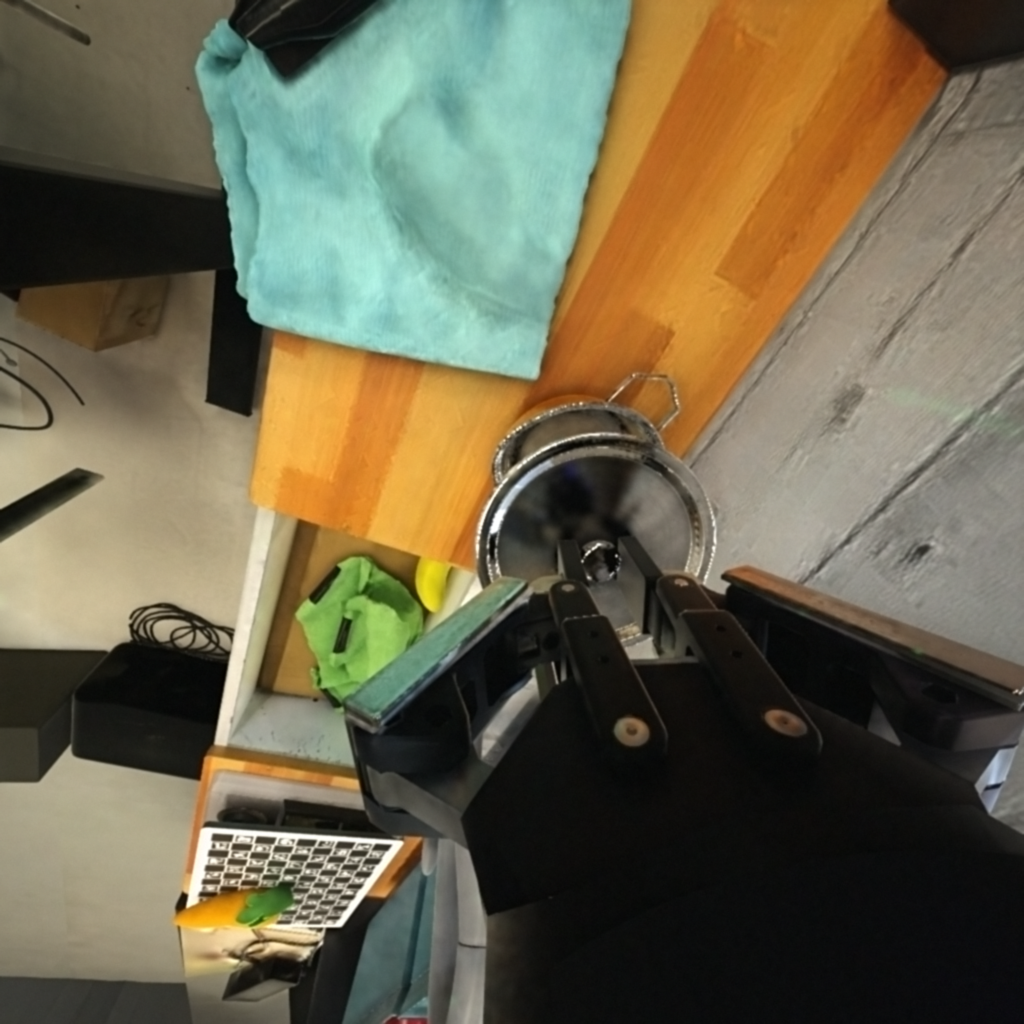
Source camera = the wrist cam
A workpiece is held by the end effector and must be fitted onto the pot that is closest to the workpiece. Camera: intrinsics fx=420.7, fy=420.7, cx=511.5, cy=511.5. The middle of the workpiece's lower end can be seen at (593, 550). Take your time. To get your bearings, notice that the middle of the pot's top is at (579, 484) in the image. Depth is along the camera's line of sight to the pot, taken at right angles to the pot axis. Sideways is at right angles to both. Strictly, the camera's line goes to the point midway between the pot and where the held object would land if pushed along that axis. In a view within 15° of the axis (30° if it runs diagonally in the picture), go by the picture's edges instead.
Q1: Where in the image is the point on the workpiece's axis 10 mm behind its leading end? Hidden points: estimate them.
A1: (598, 560)
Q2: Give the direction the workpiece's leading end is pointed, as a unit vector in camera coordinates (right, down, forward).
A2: [-0.01, -0.32, 0.95]
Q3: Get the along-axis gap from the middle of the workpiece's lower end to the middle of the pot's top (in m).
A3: 0.0730 m
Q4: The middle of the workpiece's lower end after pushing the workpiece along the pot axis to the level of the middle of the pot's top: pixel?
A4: (565, 471)
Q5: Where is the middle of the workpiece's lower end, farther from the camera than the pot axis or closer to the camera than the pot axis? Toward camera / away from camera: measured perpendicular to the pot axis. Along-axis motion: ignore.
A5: closer
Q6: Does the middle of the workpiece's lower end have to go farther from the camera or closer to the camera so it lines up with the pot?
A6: farther
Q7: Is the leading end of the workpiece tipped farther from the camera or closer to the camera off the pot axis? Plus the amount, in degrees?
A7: farther, 13°
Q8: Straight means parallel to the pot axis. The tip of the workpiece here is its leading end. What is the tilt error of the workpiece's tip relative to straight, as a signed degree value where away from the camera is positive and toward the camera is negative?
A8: +13°
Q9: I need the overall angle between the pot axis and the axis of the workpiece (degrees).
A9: 14°
